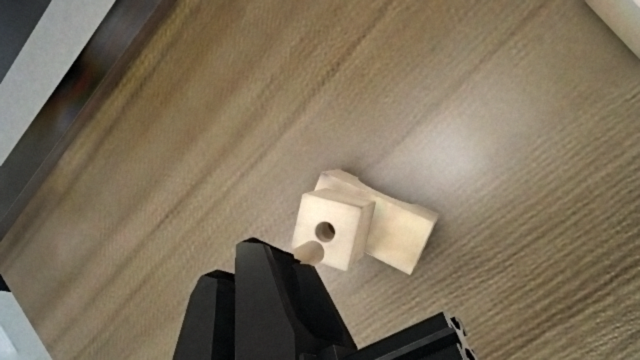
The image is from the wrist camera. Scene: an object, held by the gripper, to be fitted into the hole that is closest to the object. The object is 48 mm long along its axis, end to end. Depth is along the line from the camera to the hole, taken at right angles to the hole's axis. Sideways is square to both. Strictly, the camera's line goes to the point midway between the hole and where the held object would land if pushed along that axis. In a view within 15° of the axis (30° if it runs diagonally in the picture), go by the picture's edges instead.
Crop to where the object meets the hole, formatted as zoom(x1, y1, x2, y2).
zoom(300, 190, 410, 300)
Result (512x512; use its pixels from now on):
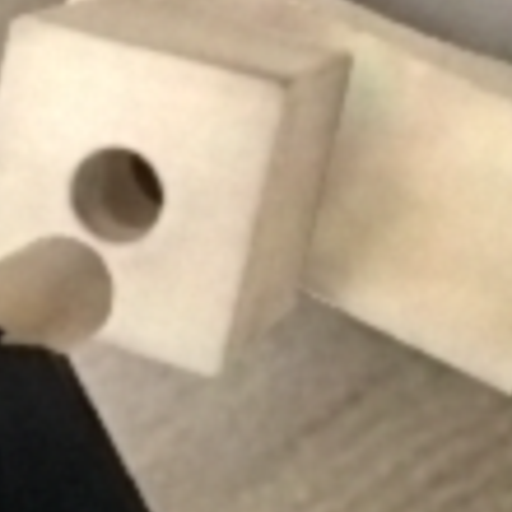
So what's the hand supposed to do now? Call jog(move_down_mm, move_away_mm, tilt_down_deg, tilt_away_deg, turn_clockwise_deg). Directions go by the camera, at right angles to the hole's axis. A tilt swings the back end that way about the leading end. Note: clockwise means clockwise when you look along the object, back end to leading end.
jog(-4.8, 3.6, 0, 0, 0)
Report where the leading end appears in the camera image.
(63, 288)
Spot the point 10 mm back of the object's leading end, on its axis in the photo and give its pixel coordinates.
(16, 317)
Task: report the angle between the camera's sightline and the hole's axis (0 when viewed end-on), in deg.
23°
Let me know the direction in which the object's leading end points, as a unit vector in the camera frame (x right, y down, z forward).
[0.36, -0.07, 0.93]
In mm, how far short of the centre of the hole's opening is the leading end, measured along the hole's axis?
28.3 mm
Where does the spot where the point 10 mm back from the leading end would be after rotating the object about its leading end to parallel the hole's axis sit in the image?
(17, 317)
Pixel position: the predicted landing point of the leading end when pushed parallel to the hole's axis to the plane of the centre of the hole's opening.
(169, 222)
